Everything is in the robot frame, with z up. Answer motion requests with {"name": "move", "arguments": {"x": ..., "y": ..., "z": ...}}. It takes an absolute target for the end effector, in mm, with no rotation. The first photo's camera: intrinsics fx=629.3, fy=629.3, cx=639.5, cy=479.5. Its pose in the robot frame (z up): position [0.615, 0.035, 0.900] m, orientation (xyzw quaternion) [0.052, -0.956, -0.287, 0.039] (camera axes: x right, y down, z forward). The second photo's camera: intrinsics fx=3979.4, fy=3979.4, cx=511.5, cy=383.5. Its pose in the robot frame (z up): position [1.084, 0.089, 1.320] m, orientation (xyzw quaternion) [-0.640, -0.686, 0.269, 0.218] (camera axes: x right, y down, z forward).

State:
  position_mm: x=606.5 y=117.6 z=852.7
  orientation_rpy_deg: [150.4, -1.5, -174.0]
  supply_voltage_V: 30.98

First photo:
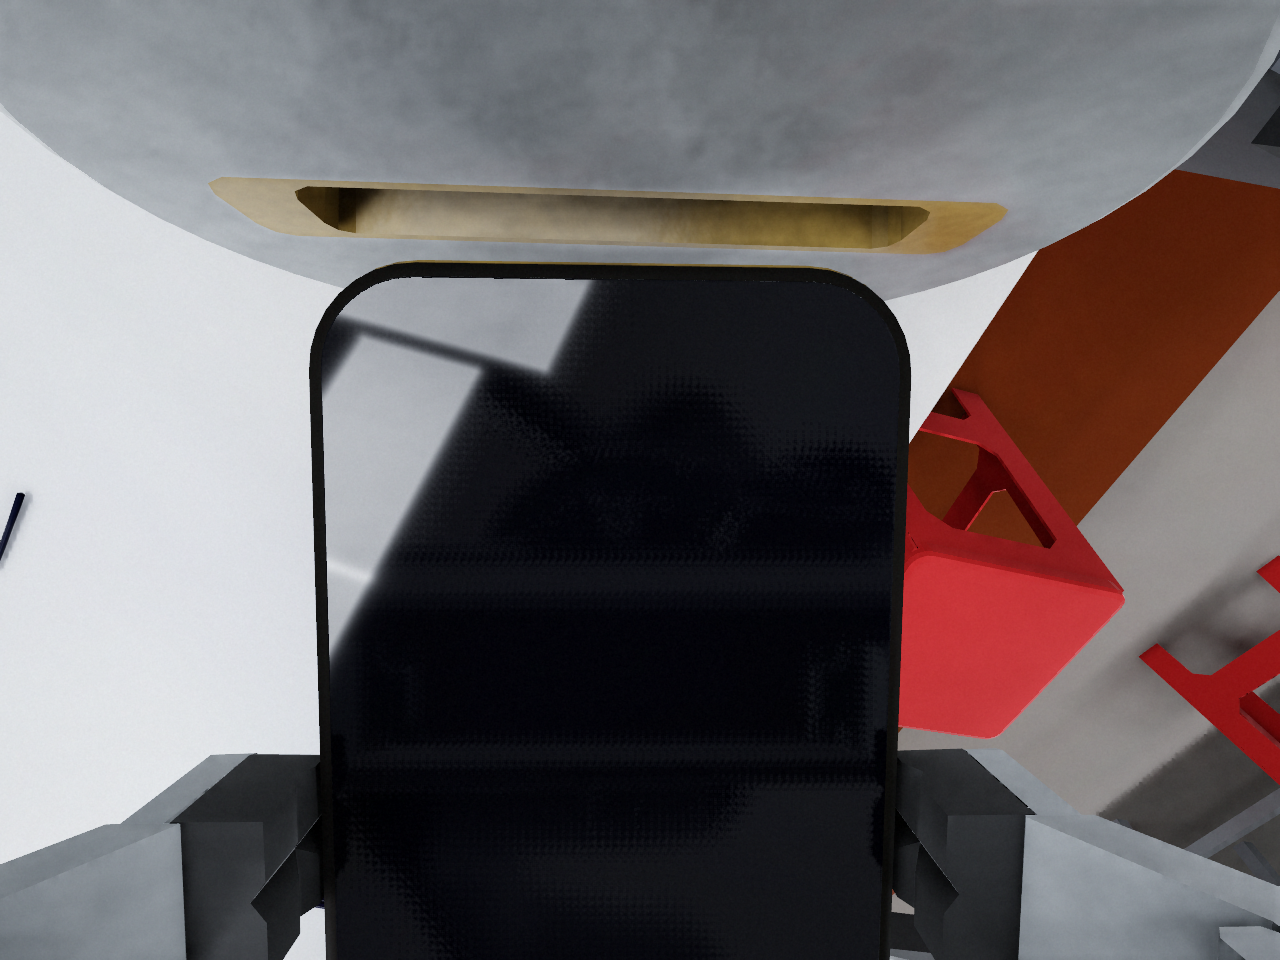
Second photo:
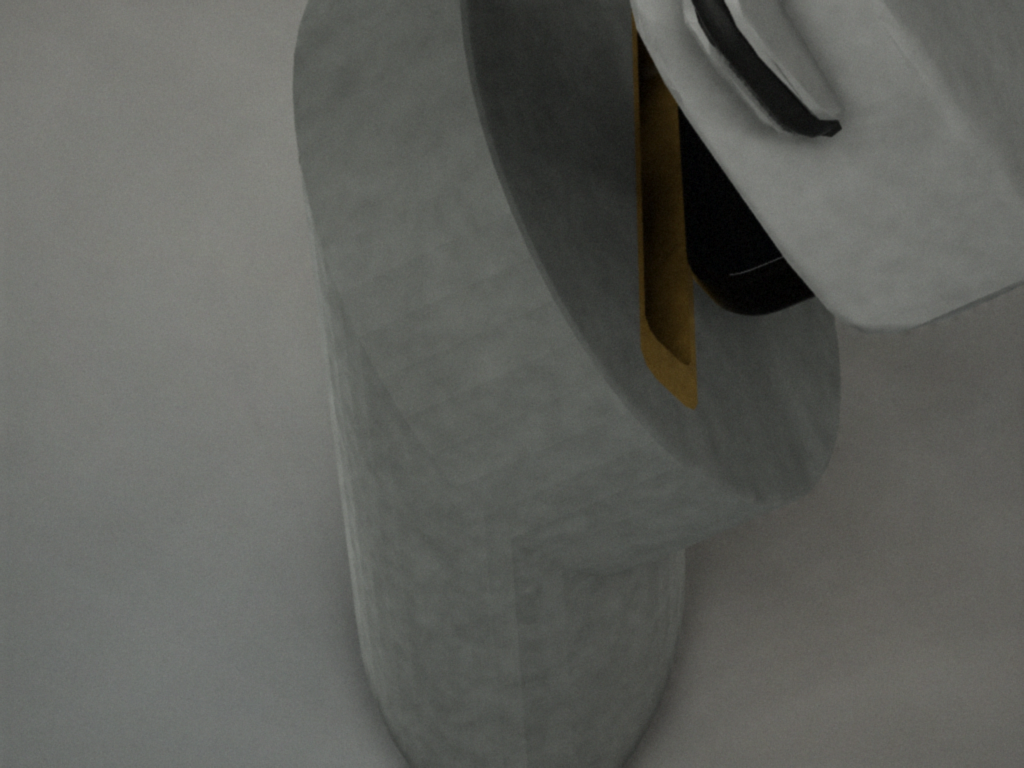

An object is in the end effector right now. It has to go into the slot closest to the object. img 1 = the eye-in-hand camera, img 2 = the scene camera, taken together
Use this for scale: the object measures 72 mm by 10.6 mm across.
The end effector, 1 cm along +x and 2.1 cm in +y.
{"name": "move", "arguments": {"x": 616.5, "y": 138.6, "z": 852.7}}
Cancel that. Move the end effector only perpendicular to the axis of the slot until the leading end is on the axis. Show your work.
Now at x=606.5 y=117.6 z=852.7
Move by x=-0.6 y=0.8 z=-1.3
x: 606.5 - 0.6 = 605.9
y: 117.6 + 0.8 = 118.4
z: 852.7 - 1.3 = 851.4
Answer: {"name": "move", "arguments": {"x": 605.9, "y": 118.4, "z": 851.4}}
